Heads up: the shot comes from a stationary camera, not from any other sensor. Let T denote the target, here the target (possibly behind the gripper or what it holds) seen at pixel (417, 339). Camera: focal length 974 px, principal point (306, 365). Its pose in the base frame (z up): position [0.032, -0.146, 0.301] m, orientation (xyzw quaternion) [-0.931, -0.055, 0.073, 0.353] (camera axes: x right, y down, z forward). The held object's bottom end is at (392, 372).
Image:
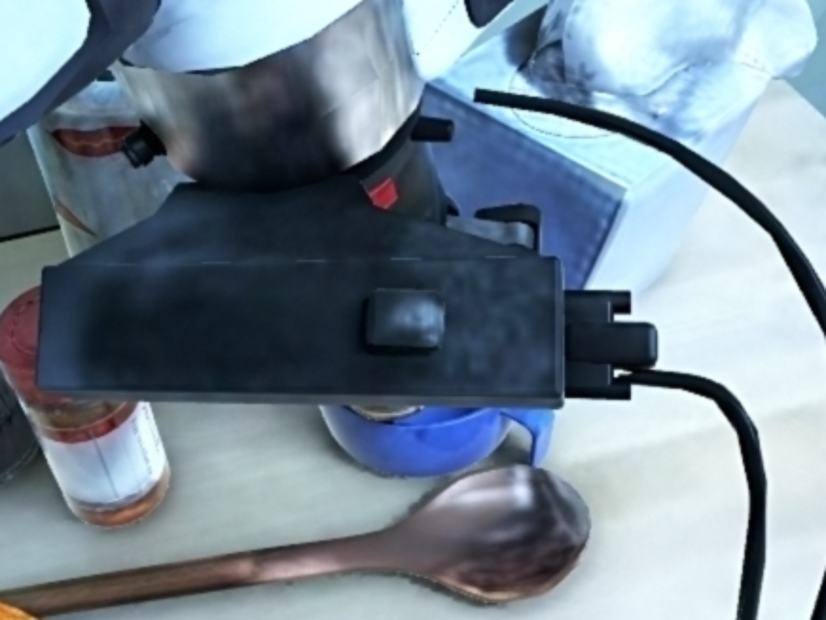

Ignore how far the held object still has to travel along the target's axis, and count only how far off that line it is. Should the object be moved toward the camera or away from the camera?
away from the camera

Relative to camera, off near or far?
Near

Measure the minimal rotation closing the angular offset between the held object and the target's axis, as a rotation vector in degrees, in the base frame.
[-12, 9, 0]

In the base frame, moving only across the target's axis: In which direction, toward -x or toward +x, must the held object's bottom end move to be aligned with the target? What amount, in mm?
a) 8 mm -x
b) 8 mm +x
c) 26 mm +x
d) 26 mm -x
b

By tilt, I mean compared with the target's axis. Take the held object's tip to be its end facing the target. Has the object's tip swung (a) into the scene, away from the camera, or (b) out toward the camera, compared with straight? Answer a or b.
a

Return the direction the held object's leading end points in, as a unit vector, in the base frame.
[0.15, 0.20, -0.97]

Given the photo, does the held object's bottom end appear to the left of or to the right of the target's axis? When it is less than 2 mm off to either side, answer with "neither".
left

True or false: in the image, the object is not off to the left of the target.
False

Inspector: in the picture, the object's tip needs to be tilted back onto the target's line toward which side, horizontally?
Left

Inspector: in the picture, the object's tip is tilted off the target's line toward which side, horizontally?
Right

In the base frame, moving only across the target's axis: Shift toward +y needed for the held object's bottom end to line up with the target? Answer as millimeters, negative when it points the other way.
+35

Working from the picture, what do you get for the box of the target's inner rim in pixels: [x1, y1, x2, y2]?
[312, 266, 525, 421]

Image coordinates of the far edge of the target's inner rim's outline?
(414, 266)

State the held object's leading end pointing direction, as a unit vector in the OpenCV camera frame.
[0.27, 0.50, 0.82]

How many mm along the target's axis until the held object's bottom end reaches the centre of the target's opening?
14 mm

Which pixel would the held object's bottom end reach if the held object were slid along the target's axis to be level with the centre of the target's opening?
(393, 393)

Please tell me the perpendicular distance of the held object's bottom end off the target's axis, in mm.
36
